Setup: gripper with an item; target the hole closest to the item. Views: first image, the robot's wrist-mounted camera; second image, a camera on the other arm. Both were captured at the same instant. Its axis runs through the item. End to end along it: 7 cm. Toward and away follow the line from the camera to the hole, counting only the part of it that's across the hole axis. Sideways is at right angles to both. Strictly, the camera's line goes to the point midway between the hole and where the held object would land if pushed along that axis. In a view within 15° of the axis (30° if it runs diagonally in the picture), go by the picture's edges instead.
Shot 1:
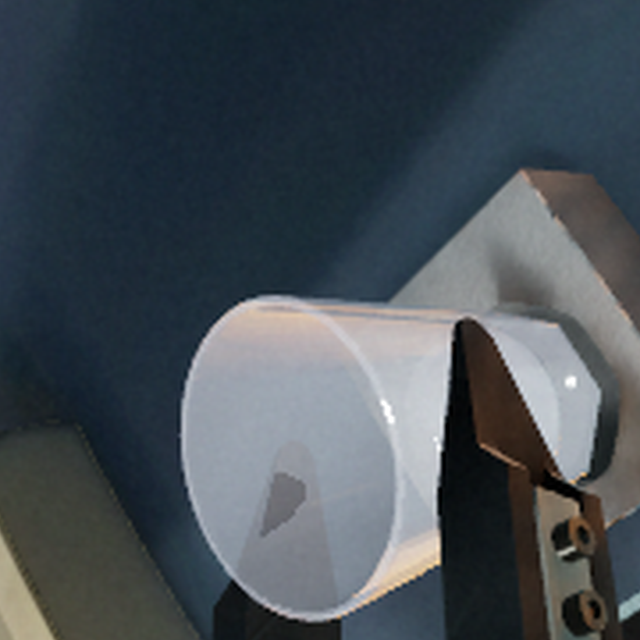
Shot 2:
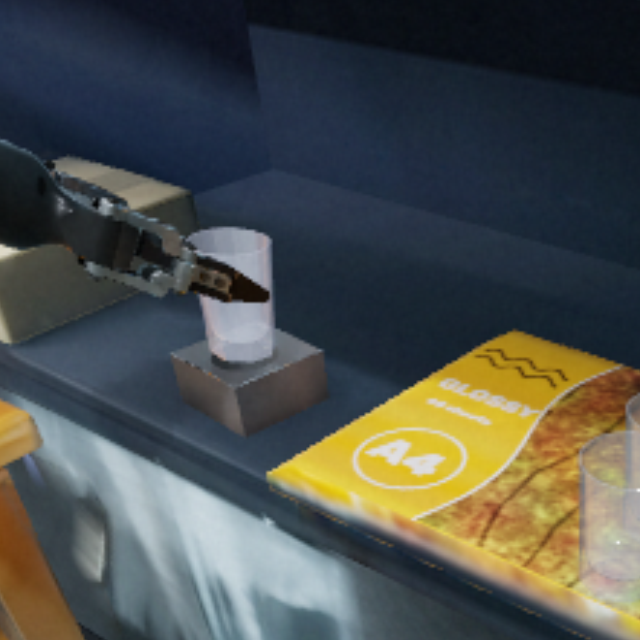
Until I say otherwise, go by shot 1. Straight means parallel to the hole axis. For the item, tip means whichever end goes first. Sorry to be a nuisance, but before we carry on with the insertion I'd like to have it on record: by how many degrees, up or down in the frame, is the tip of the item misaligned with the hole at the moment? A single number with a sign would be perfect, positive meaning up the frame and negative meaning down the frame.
-4°
